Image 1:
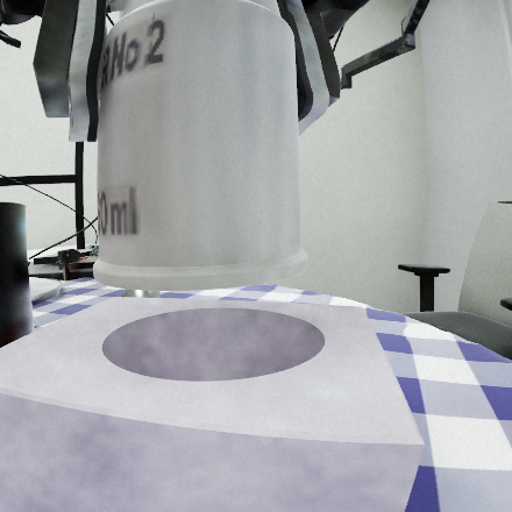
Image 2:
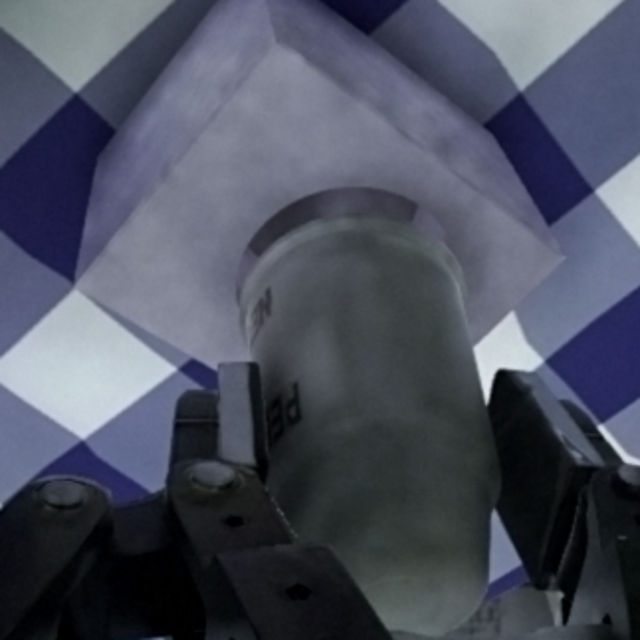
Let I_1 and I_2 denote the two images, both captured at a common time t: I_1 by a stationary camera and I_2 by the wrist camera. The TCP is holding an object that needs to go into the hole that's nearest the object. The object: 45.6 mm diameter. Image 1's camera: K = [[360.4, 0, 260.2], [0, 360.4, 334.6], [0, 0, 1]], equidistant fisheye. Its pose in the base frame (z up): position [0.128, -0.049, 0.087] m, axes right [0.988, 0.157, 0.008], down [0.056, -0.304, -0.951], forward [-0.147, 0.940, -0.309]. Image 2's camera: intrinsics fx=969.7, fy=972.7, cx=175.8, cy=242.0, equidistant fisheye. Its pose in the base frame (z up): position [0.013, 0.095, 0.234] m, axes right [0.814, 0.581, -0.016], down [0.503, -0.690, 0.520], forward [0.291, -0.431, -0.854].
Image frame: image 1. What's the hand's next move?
Swing the object's tail end 3° away from the camera, pivoting on its leading end. Move the object 2.3 mm right and 3.7 mm toward the camera. Then guide it straight in.
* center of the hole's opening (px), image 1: (213, 334)
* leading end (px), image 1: (200, 265)
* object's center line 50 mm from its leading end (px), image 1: (199, 42)
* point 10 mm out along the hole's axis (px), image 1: (211, 288)
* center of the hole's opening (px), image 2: (346, 285)
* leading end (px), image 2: (353, 308)
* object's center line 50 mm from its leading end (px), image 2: (381, 501)
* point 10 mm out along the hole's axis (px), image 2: (353, 312)
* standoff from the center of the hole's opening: 14.5 mm
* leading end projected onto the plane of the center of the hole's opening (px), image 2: (343, 268)
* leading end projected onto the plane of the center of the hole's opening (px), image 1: (202, 329)
